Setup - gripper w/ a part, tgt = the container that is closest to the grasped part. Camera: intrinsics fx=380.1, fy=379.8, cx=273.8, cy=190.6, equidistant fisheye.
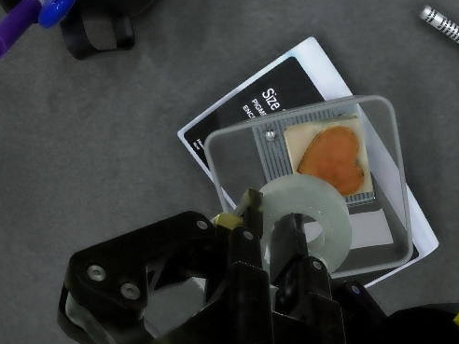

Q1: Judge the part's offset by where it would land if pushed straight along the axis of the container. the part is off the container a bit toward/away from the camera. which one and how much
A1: away, 10 mm

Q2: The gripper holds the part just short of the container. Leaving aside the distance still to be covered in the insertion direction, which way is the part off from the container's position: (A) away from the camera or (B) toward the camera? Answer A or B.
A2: A

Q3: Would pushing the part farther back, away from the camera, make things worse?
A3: Yes

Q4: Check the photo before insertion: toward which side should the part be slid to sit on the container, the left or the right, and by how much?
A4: The right, 8 mm
